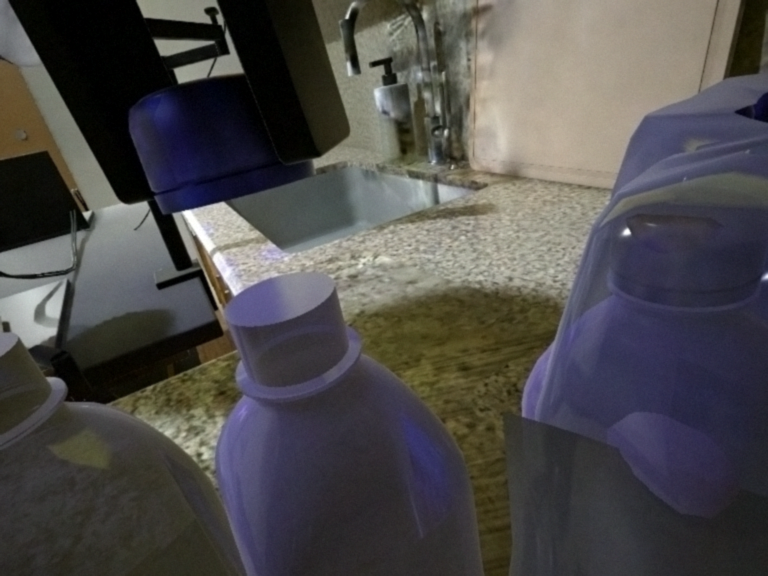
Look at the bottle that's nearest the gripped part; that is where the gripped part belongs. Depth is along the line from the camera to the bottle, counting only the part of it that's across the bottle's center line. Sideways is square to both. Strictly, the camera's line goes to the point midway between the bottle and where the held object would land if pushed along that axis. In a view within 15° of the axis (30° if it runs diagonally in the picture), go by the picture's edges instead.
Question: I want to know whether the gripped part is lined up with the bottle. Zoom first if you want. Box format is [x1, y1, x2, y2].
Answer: [90, 0, 470, 380]
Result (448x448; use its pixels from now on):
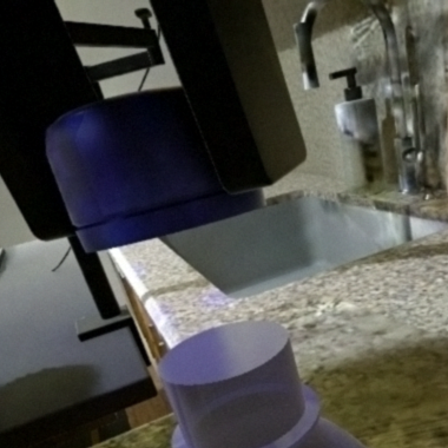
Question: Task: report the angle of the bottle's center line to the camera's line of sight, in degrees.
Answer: 66
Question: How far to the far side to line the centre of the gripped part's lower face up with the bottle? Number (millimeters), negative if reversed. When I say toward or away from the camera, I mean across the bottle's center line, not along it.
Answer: +2.3
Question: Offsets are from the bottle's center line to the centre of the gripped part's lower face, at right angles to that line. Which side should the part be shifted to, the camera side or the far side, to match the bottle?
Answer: The far side, 2.3 mm.
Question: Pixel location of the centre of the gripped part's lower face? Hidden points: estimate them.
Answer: [179, 227]
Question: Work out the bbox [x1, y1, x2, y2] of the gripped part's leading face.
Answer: [85, 204, 266, 253]
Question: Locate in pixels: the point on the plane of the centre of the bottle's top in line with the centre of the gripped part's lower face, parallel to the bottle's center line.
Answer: [221, 354]
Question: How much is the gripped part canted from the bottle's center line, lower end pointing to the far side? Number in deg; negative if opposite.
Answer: -8
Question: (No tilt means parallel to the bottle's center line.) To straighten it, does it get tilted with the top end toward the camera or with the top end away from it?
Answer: Top toward
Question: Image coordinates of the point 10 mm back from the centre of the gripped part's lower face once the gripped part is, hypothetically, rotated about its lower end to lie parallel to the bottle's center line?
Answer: [159, 166]
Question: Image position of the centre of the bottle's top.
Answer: [223, 348]
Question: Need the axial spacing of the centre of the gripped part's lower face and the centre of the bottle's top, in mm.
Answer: 25.1
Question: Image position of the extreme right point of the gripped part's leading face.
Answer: [265, 204]
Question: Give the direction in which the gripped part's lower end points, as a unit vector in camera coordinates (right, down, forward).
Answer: [0.23, 0.92, 0.32]
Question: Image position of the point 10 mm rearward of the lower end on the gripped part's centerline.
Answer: [159, 166]
